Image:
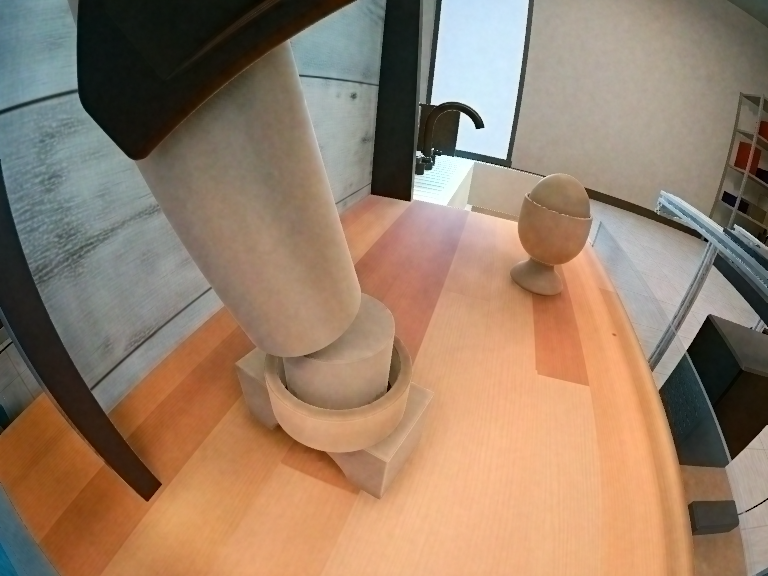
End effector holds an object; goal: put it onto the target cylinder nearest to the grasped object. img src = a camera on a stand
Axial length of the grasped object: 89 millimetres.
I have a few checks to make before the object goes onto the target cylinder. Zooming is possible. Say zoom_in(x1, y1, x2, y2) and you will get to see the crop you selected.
zoom_in(100, 0, 520, 420)
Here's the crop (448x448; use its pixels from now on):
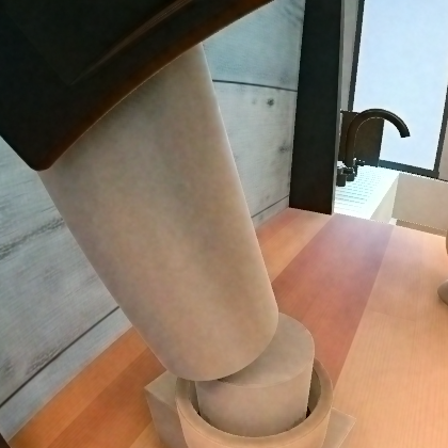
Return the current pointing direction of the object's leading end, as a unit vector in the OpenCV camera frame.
[0.15, 0.67, 0.73]
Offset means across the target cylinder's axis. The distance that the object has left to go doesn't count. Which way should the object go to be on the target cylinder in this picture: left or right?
right
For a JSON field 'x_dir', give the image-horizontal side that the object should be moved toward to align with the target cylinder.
right
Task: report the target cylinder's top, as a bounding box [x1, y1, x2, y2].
[189, 307, 314, 386]
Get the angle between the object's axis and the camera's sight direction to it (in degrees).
45.4
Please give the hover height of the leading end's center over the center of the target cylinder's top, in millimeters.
5.3
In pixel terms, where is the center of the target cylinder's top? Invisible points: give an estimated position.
(252, 341)
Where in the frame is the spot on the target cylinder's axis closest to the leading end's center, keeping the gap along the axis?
(252, 322)
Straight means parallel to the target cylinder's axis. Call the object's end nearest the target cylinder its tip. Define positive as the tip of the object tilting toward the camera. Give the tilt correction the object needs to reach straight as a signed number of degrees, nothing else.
12.5
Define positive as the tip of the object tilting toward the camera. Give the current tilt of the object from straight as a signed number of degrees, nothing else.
-12.5
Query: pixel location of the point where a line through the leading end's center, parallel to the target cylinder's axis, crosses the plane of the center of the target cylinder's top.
(216, 344)
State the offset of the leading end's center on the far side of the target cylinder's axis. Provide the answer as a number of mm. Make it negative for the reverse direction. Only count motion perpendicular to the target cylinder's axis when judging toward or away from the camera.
-0.5
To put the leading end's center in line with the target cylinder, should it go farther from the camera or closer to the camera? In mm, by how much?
0.5 mm farther
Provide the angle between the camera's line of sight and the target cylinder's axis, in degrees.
51.6
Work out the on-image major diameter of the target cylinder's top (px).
125
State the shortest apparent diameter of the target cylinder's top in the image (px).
79
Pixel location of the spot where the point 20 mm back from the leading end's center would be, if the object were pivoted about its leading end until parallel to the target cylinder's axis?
(210, 239)
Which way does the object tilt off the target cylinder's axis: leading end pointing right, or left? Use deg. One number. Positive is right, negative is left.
15.8
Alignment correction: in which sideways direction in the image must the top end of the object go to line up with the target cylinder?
Right
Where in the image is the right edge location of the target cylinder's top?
(314, 338)
